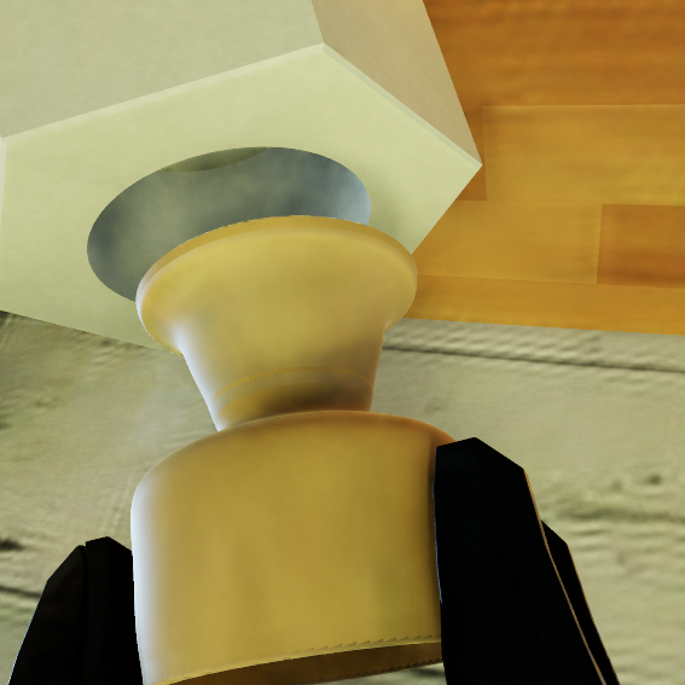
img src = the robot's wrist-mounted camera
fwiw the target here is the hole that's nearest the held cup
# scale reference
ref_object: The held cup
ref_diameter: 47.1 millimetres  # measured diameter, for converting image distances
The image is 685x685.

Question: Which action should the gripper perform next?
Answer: Swing the held cup's tail end 5.8° right, pivoting on its leading end. Shift the held cup 5 mm left and 11 mm away from the camera. Then push it straight in.
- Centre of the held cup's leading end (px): (278, 293)
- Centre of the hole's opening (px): (233, 239)
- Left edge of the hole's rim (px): (93, 271)
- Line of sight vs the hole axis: 58.1°
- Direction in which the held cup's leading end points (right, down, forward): [-0.13, -0.91, 0.38]
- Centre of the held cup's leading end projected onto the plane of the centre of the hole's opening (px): (254, 197)
